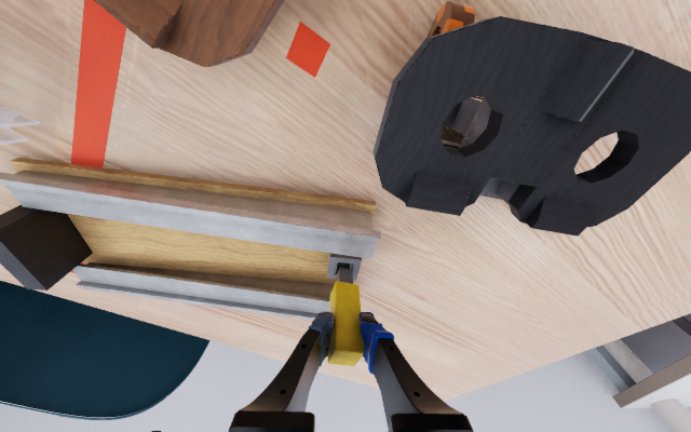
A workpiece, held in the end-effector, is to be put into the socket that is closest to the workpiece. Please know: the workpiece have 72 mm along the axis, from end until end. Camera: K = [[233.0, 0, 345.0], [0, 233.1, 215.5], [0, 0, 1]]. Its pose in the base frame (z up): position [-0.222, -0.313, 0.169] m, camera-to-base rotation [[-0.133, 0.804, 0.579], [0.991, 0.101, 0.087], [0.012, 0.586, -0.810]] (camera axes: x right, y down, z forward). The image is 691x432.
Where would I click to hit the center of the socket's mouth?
(343, 269)
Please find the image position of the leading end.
(344, 271)
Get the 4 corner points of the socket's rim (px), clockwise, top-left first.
(336, 262), (353, 264), (350, 275), (334, 274)
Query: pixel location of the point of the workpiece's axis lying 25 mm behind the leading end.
(344, 296)
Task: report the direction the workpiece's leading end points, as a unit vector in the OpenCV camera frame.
[-0.02, -0.59, 0.81]
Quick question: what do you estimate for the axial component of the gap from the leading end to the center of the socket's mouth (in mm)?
2.8
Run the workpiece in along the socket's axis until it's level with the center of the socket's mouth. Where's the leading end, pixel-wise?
(344, 269)
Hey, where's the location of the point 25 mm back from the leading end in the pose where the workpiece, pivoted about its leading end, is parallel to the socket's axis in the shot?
(344, 296)
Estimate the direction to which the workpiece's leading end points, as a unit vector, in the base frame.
[0.00, -0.01, -1.00]
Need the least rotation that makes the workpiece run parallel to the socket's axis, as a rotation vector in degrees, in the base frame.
[1, 0, 0]
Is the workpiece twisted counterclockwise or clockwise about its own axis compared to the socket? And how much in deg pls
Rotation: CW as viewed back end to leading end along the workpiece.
Unclear from this view: probably between 16.0° clockwise and 12.0° counterclockwise. I'd look again from closer, or from another side.
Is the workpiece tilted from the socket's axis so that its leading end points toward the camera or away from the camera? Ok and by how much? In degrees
0.1° toward
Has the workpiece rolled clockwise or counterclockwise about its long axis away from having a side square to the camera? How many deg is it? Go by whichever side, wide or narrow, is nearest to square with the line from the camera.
Can't tell exactly from this view: probably between 35.0° clockwise and 6.0° clockwise. A closer look or another angle would help.
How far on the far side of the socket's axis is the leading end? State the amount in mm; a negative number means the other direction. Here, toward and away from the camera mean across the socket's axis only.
+0.2
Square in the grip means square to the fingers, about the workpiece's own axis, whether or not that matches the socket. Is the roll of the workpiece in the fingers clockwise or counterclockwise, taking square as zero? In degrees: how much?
Can't tell exactly from this view: probably between 20.0° clockwise and 9.0° counterclockwise. I'd look again from closer, or from another side.
